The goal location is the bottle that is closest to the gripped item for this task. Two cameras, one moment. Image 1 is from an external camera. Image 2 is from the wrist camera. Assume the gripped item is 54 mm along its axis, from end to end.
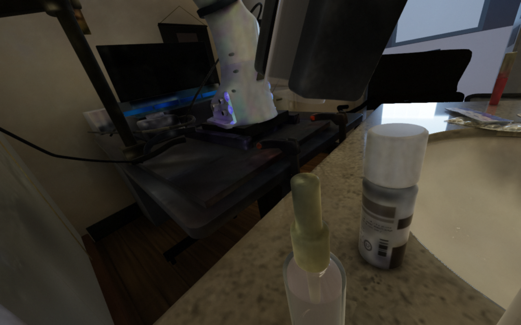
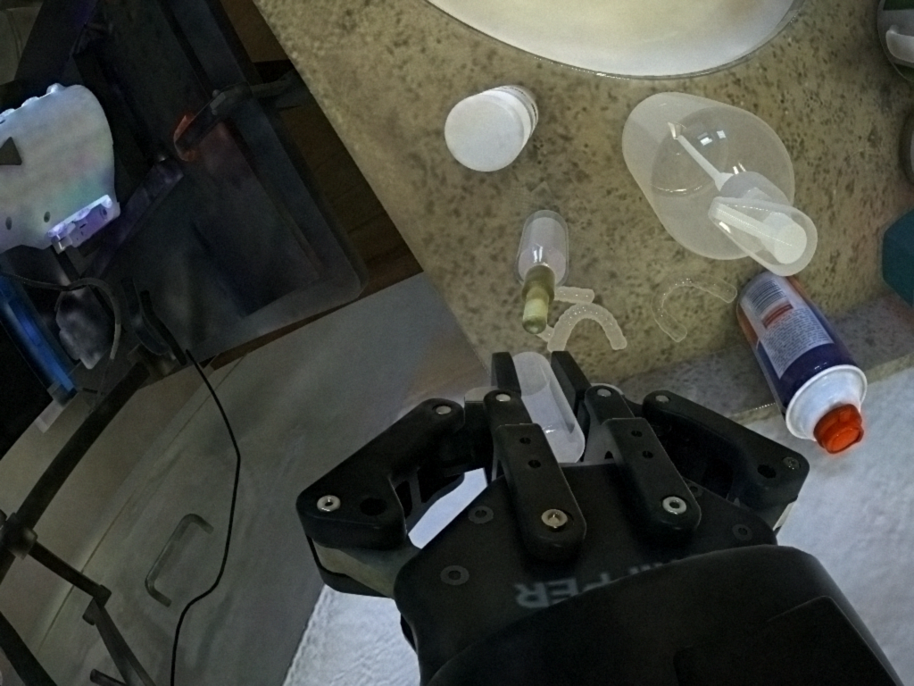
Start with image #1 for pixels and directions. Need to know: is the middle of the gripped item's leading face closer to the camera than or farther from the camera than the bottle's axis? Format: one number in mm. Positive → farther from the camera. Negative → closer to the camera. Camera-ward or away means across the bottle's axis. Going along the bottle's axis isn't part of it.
-0.9

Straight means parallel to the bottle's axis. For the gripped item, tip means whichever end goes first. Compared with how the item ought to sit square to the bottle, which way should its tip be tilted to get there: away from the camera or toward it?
Toward it

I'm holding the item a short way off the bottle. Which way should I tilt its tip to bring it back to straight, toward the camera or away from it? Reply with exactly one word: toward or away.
toward

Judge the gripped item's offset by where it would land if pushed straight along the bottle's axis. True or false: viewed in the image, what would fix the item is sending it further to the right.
True
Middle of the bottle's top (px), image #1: (304, 178)
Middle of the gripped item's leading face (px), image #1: (293, 93)
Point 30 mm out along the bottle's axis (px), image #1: (298, 105)
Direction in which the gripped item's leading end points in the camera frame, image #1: [-0.19, 0.82, 0.54]
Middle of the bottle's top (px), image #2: (534, 325)
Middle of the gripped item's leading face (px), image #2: (526, 374)
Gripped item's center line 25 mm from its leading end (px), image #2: (538, 403)
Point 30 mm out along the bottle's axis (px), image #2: (528, 364)
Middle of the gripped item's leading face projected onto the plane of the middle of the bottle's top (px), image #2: (534, 328)
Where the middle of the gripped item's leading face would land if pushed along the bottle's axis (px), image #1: (301, 180)

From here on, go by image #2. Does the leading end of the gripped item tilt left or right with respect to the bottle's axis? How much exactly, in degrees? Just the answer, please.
14 deg left
